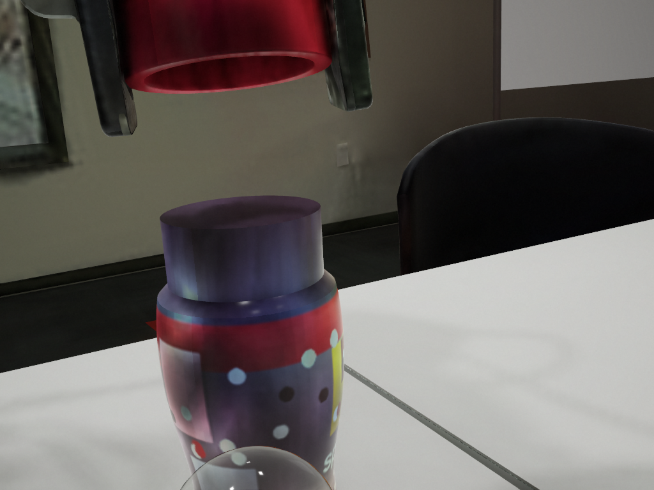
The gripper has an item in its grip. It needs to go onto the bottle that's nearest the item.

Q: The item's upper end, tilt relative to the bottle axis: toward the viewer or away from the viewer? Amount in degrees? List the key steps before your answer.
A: If it were straight, the item would be seen about 90° from end-on
It's seen about 100° from end-on
Its upper end leans 100 - 90 = 10° away from the viewer, so its lower end points toward the viewer
=> 10 deg away
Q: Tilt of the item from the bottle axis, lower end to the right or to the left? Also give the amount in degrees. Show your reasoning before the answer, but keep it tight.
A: Lower end at [230, 75]
10 mm back along its center line: [225, 34]
If it were straight, that would be at [227, 33]
The difference has a component of 2.2 px to the left
At about 4.08 px/mm, that's 2.2 / 4.08 = 0.5 mm
Its upper end leans asin(0.5 / 10) = 3° that way, so its lower end points to the right
=> 3 deg right
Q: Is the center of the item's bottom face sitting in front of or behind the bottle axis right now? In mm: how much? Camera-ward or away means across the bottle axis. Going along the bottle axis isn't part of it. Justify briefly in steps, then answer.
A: Lower end at [230, 75], bottle at [241, 210]
Gap along the axis ≈ 34.6 mm
Pushed straight on, it lands at [242, 210]
Its miss has a component of 0.2 px toward the viewer
Scale that way ≈ 0.74 px/mm
Offset = 0.2 / 0.74 = 0.3 mm
=> 0.3 mm in front
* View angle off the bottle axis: 79 deg
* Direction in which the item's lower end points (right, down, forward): [0.13, 0.99, 0.08]
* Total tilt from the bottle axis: 11 deg
